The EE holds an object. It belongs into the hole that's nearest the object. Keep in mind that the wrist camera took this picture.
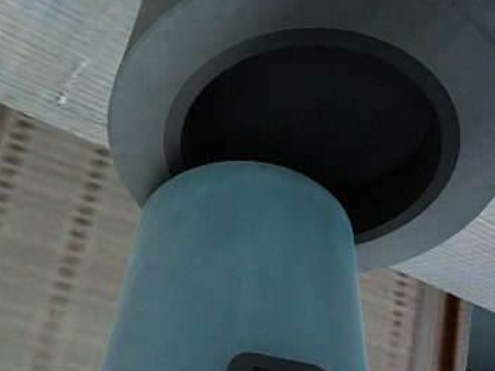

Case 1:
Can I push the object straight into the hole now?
Not yet. Move the object 18.3 mm right and 33.1 mm towards the camera. Then slide it straight in.
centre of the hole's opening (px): [309, 156]
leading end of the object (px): [245, 234]
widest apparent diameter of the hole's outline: 262 px
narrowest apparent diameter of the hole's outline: 195 px
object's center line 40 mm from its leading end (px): [238, 343]
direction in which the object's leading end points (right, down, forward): [0.04, -0.70, 0.72]
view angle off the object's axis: 48°
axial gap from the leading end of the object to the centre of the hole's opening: 2.0 mm
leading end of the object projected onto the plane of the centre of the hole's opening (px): [245, 230]
